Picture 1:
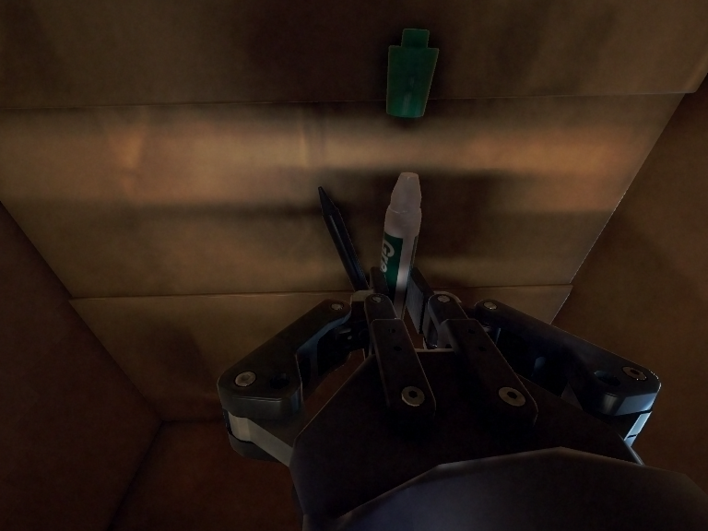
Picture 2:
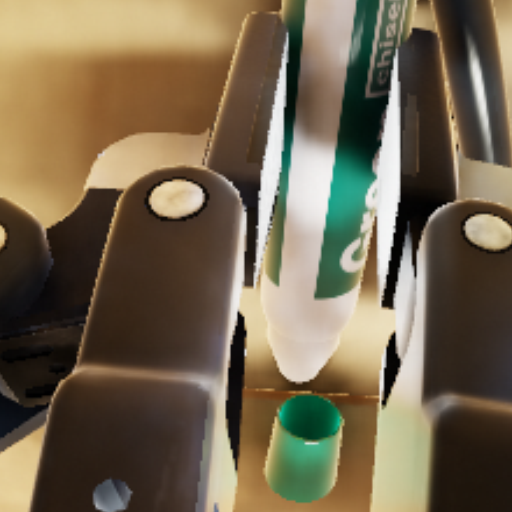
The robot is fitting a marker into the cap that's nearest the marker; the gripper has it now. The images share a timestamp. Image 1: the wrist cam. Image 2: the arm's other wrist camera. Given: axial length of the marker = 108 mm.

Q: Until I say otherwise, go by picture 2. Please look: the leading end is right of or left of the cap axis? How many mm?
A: left, 4.1 mm
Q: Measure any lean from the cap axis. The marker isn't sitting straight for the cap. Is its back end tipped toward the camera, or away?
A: Toward
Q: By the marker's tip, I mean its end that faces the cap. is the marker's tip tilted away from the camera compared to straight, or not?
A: yes
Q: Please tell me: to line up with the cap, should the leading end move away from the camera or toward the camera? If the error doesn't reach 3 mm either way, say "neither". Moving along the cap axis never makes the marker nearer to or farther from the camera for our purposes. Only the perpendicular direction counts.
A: away
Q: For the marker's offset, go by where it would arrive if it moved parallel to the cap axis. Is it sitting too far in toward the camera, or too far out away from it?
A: Too far in toward the camera
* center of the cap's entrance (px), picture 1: (404,113)
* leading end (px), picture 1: (409,174)
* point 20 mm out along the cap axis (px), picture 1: (398,160)
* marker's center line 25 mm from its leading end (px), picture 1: (402,224)
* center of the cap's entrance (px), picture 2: (309,417)
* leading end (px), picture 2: (298,367)
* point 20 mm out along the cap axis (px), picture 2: (319,357)
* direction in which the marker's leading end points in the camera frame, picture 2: [-0.07, 0.61, 0.79]
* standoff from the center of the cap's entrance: 23.8 mm
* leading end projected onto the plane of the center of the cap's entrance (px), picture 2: (288,440)
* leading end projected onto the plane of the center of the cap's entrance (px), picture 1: (418,117)
